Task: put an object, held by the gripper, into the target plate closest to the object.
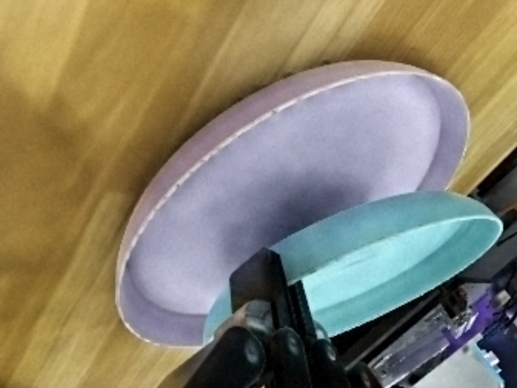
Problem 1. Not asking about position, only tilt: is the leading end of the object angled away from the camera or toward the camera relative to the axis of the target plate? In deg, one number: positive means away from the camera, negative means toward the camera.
-2
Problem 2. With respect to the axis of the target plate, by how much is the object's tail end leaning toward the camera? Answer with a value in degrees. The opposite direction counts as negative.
-2
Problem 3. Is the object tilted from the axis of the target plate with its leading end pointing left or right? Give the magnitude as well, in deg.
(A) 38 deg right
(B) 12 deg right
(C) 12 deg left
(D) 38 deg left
B
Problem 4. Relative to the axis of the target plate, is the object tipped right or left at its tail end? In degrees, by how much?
left, 12 deg
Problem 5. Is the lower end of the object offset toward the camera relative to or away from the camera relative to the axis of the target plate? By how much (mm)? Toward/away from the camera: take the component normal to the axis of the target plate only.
Unclear from this view: probably between 9.0 mm toward and 2.0 mm away. A closer look or another angle would help.
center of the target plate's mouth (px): (329, 235)
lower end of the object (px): (350, 264)
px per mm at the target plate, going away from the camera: 0.6
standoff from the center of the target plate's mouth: 25.3 mm
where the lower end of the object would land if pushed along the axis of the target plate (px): (329, 235)
